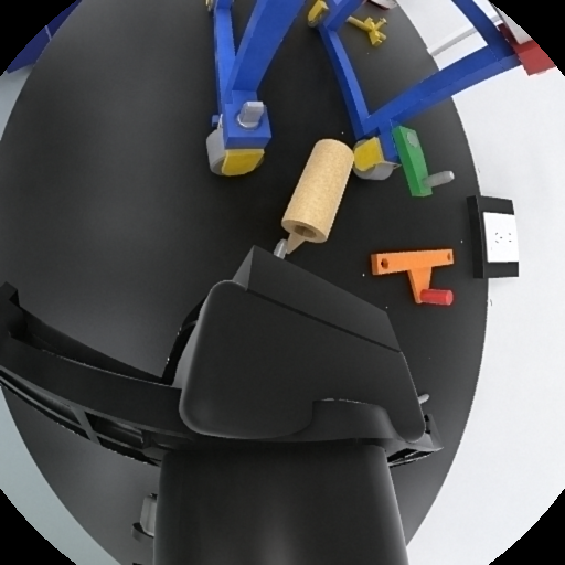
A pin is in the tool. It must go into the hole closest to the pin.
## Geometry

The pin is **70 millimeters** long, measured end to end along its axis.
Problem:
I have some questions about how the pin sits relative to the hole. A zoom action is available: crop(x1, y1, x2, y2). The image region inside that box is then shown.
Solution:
crop(230, 170, 350, 290)
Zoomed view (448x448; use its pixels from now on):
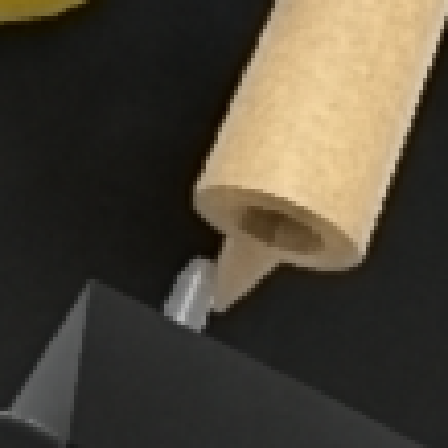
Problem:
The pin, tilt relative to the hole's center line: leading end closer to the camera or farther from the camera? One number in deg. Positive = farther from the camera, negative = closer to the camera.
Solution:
4
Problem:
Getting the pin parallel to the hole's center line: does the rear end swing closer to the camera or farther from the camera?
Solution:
farther
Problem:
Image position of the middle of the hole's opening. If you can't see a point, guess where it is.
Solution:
(276, 230)
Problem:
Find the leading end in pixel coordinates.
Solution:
(205, 263)
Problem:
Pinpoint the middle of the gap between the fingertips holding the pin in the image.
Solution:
(154, 407)
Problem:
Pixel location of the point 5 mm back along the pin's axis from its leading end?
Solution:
(193, 292)
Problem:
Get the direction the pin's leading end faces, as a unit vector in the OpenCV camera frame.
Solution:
[0.35, -0.92, 0.19]
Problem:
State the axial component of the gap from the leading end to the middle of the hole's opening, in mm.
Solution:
9.0
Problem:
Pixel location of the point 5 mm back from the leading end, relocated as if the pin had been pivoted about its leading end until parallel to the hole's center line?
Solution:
(193, 293)
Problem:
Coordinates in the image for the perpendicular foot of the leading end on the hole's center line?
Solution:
(255, 282)
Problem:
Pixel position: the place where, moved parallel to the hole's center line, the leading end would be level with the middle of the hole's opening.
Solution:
(226, 210)
